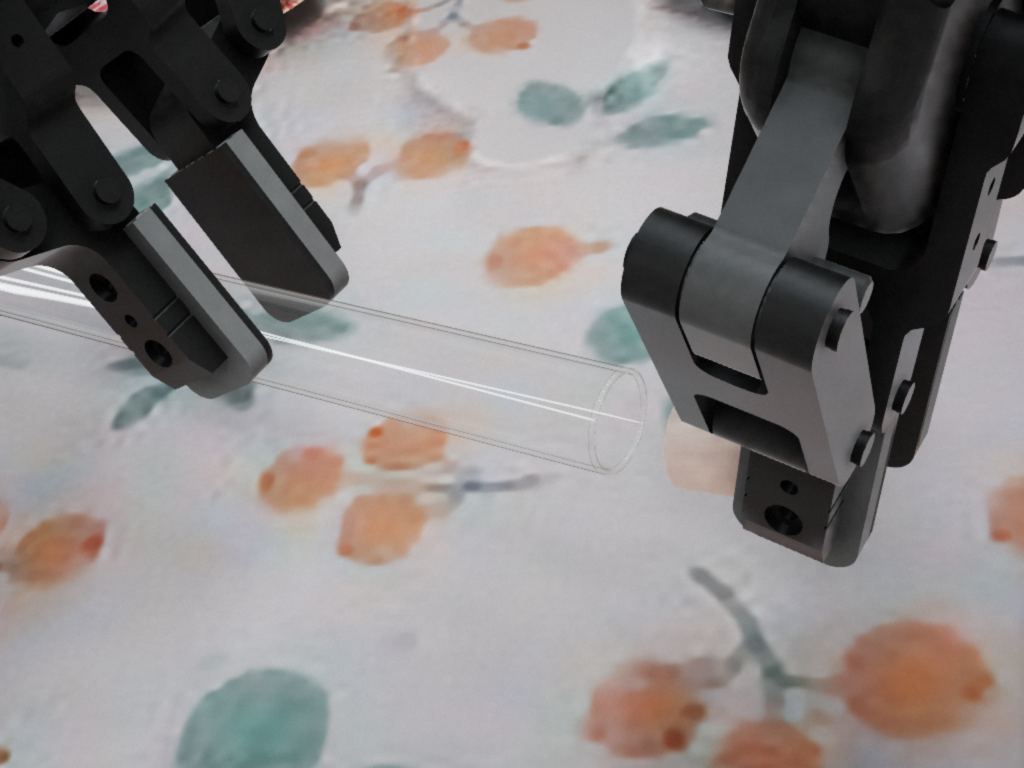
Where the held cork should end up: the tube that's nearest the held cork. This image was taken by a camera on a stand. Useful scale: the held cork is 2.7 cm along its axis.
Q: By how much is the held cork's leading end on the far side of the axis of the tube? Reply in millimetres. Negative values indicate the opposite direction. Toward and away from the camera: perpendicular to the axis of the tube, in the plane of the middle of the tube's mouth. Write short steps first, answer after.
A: Leading end at [680, 442], tube at [621, 422]
Gap along the axis ≈ 11.7 mm
Pushed straight in, it lands at [621, 428]
Its miss has a component of 1.9 px further from the camera
Scale that way ≈ 2.55 px/mm
Offset = 1.9 / 2.55 = 0.7 mm
Final answer: 0.7
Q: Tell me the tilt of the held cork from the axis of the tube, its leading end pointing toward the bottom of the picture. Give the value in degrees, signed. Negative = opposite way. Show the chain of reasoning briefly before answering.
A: Leading end at [680, 442]
10 mm back along its center line: [734, 446]
If it were straight, that would be at [731, 455]
The difference has a component of 8.9 px toward the top of the picture
At about 5.84 px/mm, that's 8.9 / 5.84 = 1.5 mm
Its back end leans asin(1.5 / 10) = 9° that way, so its leading end points toward the bottom of the picture
Final answer: 9
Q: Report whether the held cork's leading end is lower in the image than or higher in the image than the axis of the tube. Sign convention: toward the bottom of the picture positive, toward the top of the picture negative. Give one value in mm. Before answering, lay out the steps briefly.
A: Leading end at [680, 442], tube at [621, 422]
Gap along the axis ≈ 11.7 mm
Pushed straight in, it lands at [621, 428]
Its miss has a component of 5.4 px toward the bottom of the picture
Scale that way ≈ 5.66 px/mm
Offset = 5.4 / 5.66 = 1.0 mm
Final answer: 1.0
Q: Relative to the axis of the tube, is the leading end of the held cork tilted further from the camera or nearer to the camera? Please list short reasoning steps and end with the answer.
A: Leading end at [680, 442]
10 mm back along its center line: [734, 446]
If it were straight, that would be at [731, 455]
The difference has a component of 1.1 px further from the camera
At about 2.32 px/mm, that's 1.1 / 2.32 = 0.5 mm
Its back end leans asin(0.5 / 10) = 3° that way, so its leading end points nearer to the camera
Final answer: nearer
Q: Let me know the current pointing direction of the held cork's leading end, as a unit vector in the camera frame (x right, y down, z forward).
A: [-0.89, -0.06, 0.46]
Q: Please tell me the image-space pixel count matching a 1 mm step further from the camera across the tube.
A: 2.6
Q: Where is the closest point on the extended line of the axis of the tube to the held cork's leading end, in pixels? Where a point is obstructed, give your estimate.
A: [679, 436]
